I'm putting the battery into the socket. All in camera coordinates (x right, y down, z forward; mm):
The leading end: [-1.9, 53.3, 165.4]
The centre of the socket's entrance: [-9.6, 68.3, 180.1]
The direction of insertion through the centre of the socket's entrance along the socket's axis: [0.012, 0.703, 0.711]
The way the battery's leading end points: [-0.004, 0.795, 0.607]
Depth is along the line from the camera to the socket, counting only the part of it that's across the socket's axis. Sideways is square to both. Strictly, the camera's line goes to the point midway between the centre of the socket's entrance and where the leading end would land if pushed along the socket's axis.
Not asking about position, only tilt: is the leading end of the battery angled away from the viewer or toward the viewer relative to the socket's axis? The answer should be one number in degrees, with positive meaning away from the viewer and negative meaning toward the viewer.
-8
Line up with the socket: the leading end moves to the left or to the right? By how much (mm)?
Left, 8 mm
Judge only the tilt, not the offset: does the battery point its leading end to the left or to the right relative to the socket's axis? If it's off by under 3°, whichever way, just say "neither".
neither
